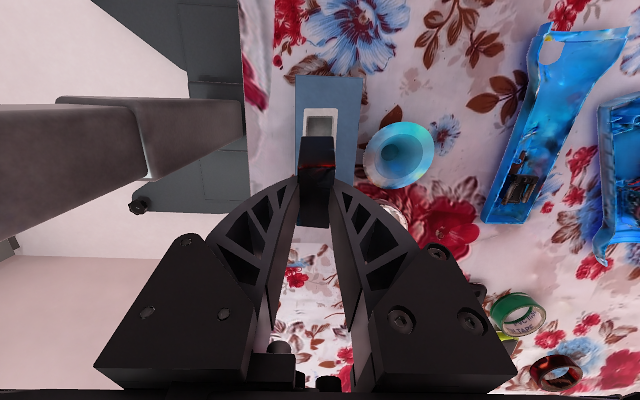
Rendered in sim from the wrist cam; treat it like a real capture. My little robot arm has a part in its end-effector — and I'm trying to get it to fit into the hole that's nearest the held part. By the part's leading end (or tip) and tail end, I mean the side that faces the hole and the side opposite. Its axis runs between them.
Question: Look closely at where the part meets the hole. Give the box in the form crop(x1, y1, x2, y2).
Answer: crop(250, 80, 390, 220)
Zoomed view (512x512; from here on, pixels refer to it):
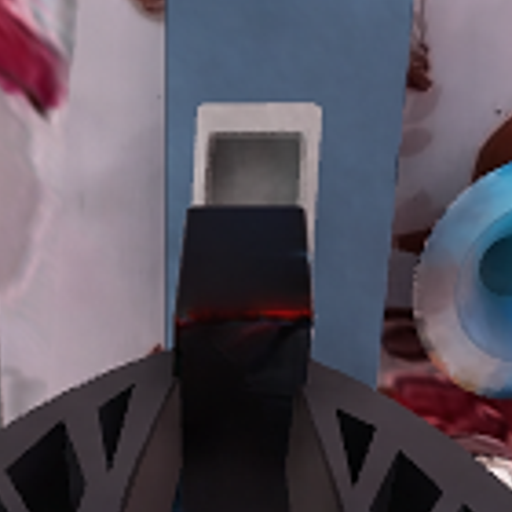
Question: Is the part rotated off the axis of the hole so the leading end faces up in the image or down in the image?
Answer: Up
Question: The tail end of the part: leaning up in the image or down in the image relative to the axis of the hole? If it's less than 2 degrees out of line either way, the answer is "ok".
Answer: Down
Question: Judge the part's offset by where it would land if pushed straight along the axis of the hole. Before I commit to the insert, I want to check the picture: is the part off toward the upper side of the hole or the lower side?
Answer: It's off toward the lower side in the picture.
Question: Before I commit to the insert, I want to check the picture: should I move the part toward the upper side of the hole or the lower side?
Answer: Move it toward the upper side in the picture.
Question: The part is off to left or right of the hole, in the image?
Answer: Left
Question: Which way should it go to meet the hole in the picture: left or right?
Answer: Right
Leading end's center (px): (236, 327)
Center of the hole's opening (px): (248, 252)
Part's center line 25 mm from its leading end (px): (233, 438)
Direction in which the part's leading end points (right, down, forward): [0.00, -0.69, 0.72]
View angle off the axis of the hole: 10 degrees
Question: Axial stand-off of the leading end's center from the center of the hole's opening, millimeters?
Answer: Can't tell exactly from nearly end-on: about 37 to 55 mm. A look from the side would help.
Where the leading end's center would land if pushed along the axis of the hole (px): (235, 273)
